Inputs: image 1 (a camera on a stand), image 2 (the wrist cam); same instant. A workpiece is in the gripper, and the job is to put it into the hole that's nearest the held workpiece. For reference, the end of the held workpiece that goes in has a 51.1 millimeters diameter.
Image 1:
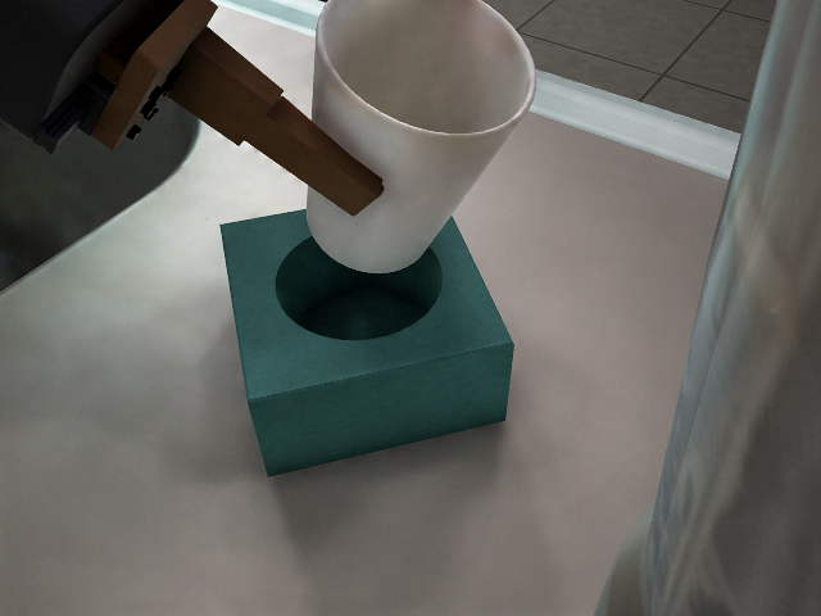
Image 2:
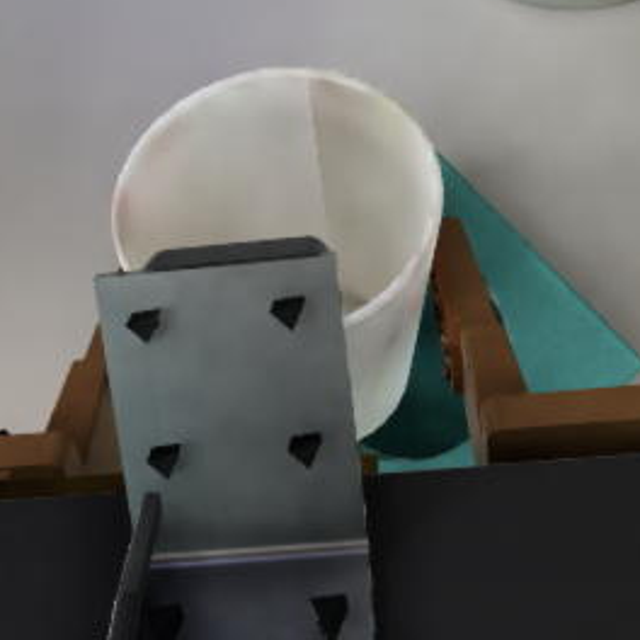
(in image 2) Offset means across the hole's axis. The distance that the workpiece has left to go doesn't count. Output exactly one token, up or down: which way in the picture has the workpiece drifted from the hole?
down

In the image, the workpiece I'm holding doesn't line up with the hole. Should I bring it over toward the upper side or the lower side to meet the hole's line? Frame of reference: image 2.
upper

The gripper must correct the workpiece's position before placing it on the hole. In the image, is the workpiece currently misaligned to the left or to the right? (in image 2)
To the left

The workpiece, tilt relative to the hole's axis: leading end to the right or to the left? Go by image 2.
Left

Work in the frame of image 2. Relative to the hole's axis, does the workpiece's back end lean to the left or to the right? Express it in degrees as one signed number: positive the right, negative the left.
4

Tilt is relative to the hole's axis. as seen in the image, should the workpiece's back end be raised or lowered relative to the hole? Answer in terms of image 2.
it should be lowered.

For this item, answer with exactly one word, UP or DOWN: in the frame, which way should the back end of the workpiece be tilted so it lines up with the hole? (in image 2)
DOWN

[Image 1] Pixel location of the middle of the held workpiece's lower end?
[369, 220]

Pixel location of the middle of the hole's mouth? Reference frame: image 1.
[359, 277]

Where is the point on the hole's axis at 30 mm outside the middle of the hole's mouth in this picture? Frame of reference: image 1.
[352, 207]

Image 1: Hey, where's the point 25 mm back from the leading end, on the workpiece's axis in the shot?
[386, 174]

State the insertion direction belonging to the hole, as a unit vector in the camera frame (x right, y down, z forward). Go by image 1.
[0.02, 0.69, 0.72]

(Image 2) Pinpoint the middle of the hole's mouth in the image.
[396, 345]

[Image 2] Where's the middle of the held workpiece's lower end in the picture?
[320, 363]

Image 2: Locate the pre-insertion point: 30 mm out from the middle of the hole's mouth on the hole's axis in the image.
[381, 333]

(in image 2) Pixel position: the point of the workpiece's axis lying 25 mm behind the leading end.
[307, 317]

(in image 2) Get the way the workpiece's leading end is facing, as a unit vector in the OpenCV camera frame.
[0.14, 0.57, 0.81]

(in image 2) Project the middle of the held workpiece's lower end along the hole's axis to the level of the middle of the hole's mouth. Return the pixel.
[327, 366]

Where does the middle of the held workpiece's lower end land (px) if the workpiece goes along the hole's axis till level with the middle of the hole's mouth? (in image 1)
[370, 241]
